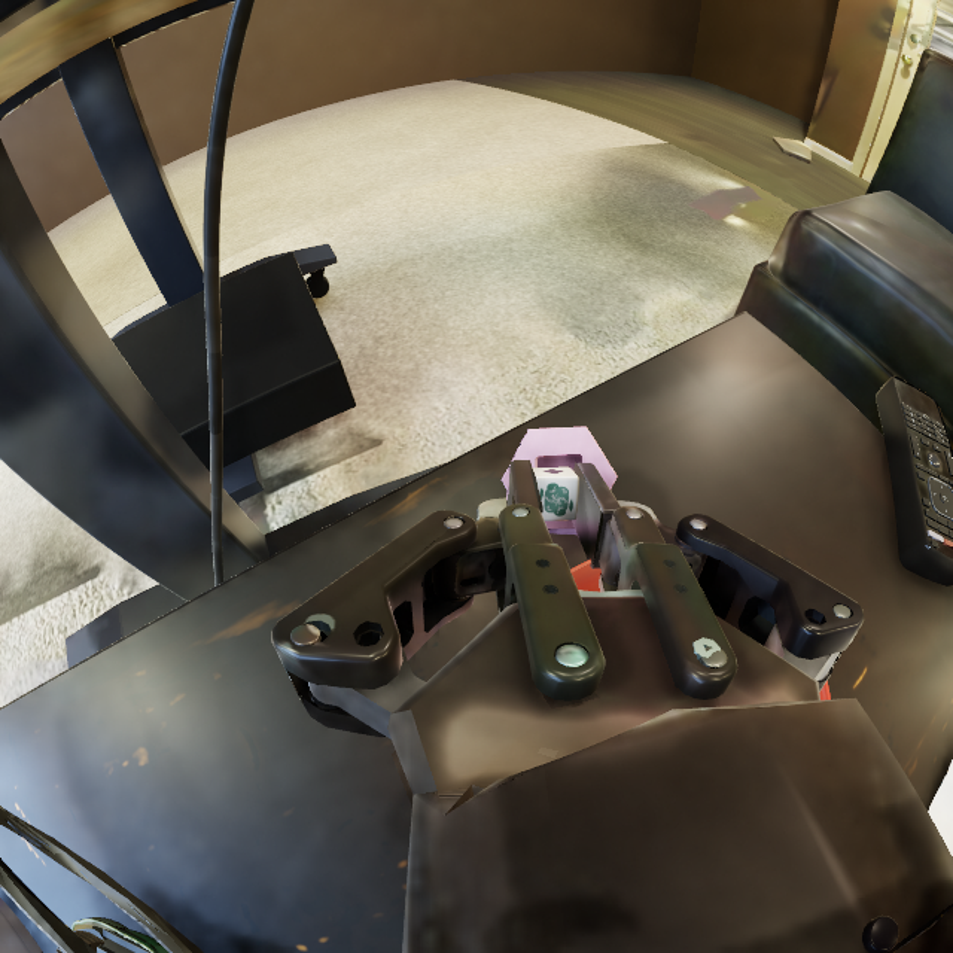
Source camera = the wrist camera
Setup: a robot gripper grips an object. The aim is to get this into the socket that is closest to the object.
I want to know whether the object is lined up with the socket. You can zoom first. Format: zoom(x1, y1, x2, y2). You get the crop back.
zoom(460, 400, 610, 550)
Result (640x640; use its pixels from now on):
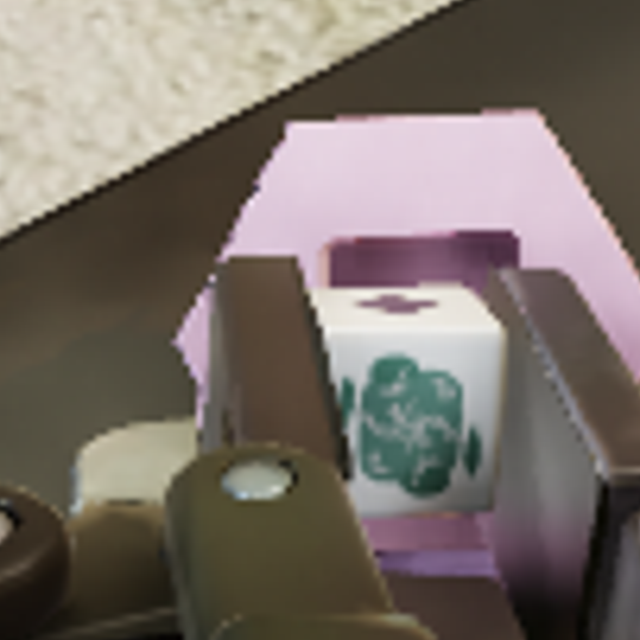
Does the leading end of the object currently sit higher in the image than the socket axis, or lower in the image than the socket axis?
Lower
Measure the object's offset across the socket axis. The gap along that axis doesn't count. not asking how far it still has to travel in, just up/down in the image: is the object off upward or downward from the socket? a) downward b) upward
a
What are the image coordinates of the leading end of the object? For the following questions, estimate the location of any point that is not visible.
[377, 374]
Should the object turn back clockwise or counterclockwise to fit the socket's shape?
counterclockwise
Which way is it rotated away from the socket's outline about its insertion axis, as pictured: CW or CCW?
CW
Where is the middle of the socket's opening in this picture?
[421, 335]
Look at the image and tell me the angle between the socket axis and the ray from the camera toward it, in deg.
3
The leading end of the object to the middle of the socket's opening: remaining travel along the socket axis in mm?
Unclear from nearly end-on: probably 0 to 18 mm. A look from the side would help.
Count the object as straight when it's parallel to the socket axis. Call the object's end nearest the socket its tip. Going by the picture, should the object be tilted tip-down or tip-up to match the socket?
tip-down
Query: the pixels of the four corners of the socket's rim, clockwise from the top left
[317, 235], [518, 227], [524, 436], [324, 442]
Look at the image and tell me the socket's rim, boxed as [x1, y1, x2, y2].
[317, 227, 524, 442]
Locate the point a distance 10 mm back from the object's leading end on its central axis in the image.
[395, 406]
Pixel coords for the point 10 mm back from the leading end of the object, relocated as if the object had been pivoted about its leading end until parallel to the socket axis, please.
[369, 380]
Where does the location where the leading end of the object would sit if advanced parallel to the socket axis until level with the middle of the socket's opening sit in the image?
[380, 372]
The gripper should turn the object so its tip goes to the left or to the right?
So the tip goes to the right.
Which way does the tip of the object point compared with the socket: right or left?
Left
